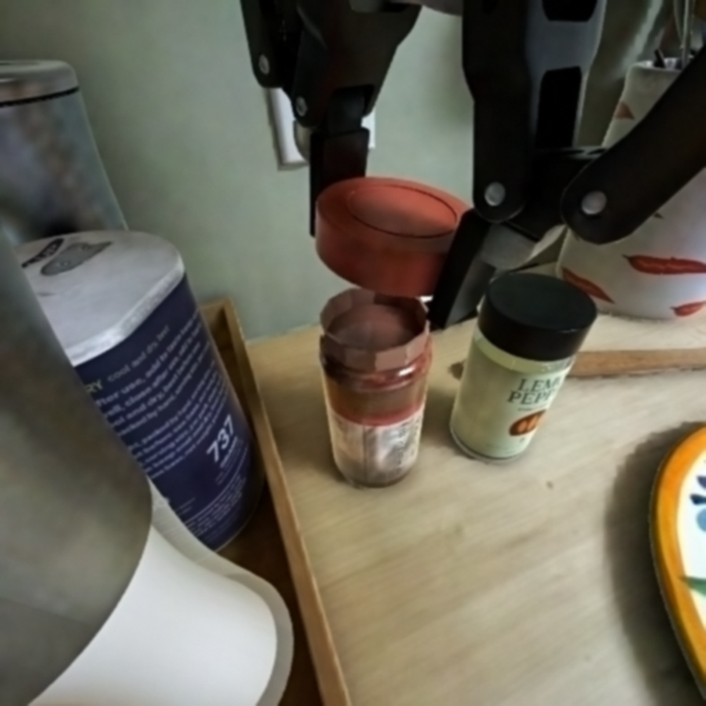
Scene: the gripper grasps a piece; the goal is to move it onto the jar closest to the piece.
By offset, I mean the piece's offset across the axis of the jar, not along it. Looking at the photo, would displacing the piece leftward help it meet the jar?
Yes
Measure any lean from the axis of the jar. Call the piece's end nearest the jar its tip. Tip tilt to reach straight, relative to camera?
2.2° toward the camera.
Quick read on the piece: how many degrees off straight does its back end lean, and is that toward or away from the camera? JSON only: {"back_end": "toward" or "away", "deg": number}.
{"back_end": "toward", "deg": 2.2}
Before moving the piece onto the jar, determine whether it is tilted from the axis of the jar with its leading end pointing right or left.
Left
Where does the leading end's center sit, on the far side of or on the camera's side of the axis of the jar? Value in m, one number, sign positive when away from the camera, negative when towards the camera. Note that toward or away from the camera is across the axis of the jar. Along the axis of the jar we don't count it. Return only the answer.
-0.009
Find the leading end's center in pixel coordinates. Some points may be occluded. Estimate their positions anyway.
(393, 249)
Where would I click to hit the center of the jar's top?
(374, 314)
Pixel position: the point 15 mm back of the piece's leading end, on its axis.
(402, 208)
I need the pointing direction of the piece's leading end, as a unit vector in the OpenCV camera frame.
[-0.12, 0.69, 0.71]
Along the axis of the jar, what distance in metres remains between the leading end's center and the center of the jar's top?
0.035 m
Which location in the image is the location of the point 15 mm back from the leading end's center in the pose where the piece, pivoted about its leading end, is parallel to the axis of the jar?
(395, 206)
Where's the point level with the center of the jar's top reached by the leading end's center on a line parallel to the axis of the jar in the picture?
(389, 327)
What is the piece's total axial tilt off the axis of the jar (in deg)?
9.3°
